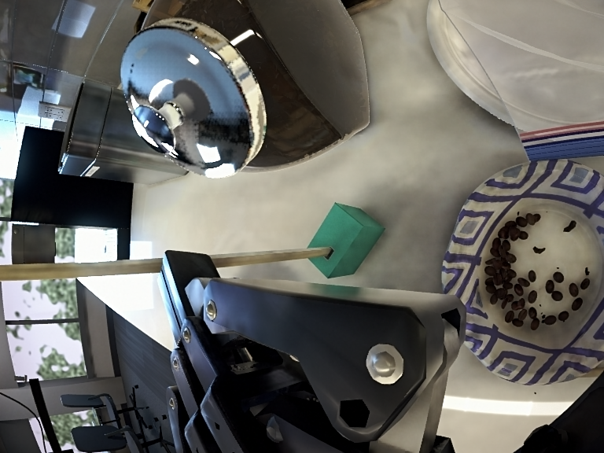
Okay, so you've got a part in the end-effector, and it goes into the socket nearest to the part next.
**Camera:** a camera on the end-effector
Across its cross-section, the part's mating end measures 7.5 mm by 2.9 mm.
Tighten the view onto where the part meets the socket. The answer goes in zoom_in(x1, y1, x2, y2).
zoom_in(270, 190, 370, 290)
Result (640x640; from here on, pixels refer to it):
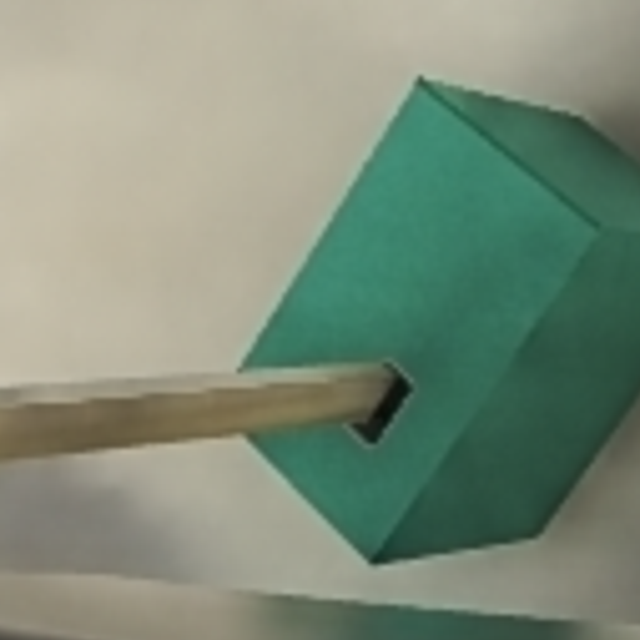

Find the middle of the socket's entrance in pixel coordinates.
[379, 404]

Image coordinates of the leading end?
[373, 391]

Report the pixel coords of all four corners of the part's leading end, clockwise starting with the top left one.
[380, 360], [397, 374], [366, 422], [350, 407]

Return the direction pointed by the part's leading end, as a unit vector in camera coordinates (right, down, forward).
[0.57, 0.02, 0.82]

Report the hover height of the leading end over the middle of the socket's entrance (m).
0.0040

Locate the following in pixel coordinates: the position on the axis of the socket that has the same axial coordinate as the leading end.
[361, 405]

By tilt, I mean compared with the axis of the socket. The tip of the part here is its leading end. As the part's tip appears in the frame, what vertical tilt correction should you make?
Tip tilted down

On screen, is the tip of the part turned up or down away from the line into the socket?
up

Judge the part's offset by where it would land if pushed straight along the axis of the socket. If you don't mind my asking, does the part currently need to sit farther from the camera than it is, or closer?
farther

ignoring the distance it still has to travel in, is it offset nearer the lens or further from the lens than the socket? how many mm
nearer the lens, 1.9 mm

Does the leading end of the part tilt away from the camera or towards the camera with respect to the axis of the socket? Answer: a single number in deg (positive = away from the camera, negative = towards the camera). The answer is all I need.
3

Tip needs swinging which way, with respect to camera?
Toward the camera.

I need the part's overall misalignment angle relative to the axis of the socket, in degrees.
4
